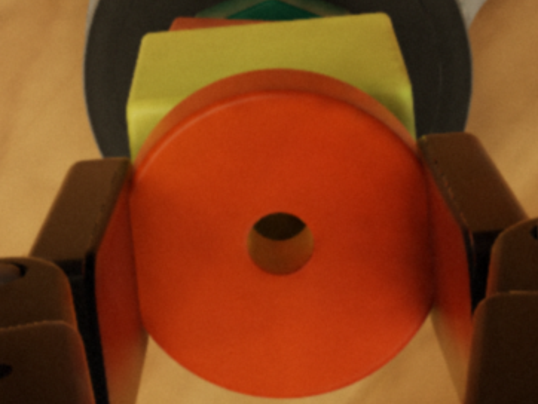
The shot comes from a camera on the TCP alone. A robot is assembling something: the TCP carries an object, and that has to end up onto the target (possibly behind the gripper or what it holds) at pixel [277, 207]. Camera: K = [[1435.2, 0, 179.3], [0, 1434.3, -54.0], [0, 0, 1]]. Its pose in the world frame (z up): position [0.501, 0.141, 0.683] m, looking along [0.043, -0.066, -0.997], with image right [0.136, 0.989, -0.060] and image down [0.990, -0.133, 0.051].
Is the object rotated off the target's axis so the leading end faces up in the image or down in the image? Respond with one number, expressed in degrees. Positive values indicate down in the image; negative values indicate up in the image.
-8
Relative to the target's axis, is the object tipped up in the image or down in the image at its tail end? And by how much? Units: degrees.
down, 8°
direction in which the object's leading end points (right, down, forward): [0.05, -0.19, 0.98]
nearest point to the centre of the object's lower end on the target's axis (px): (278, 213)
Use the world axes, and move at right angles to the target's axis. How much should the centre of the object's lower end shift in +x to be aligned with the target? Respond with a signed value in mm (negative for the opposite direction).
0
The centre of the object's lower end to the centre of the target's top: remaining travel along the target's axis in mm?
Unclear from nearly end-on: probably 0 to 16 mm. A side view would help.
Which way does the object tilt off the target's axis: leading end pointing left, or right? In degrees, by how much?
left, 1°
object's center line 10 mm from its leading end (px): (280, 249)
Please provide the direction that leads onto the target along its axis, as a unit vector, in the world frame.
[0.00, 0.00, -1.00]
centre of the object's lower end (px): (279, 215)
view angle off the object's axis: 22°
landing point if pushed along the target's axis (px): (278, 209)
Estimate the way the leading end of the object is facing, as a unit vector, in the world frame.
[-0.14, 0.01, -0.99]
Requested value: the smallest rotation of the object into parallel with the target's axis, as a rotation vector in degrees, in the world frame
[-1, -8, 0]
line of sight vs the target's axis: 13°
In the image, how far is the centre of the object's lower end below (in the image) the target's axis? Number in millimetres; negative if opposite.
0
